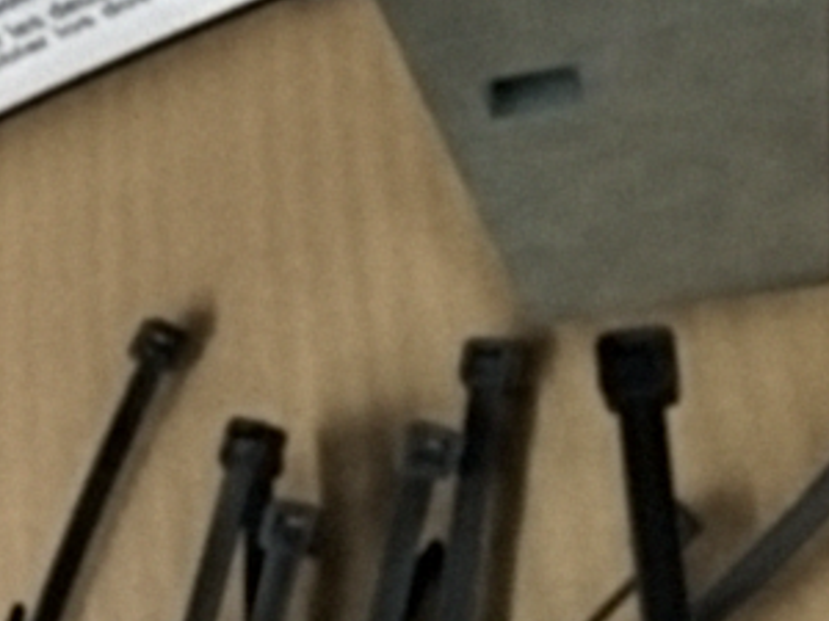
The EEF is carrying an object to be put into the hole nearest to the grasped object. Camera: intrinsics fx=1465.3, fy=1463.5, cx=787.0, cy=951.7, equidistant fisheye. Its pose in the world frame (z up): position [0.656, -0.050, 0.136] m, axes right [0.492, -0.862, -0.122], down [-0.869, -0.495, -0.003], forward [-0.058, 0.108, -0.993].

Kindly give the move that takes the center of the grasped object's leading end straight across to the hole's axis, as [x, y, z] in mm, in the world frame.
[-4.4, 5.9, 0.6]

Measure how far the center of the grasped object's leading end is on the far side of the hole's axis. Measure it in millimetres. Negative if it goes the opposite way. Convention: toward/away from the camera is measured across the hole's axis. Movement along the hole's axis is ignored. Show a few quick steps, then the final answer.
Leading end at [630, 332], hole at [532, 92]
Gap along the axis ≈ 29.6 mm
Pushed straight in, it lands at [605, 79]
Its miss has a component of 5.3 px toward the camera
Scale that way ≈ 5.52 px/mm
Offset = 5.3 / 5.52 = 1.0 mm
Final answer: -1.0

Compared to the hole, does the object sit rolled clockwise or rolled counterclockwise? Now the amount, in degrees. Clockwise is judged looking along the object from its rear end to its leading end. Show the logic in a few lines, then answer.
Across its leading end, its midline runs from [593, 342] to [668, 322]
Matched to the hole, that would run from [593, 343] to [667, 322]
So it's rolled about 2° clockwise
Final answer: 2 degrees clockwise

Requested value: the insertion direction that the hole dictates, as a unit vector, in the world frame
[0.80, 0.60, 0.00]

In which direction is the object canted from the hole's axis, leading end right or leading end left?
Left

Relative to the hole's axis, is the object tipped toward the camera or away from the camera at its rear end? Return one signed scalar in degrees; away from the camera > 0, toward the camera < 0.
-2

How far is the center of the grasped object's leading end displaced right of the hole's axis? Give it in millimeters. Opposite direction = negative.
7.3

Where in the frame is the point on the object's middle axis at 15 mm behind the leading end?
[669, 474]

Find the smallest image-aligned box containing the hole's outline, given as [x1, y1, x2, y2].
[475, 64, 587, 120]

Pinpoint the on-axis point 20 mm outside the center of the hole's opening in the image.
[545, 257]

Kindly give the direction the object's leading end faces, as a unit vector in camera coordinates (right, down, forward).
[-0.26, -0.96, 0.03]

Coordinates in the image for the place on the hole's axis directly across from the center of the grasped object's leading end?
[552, 345]
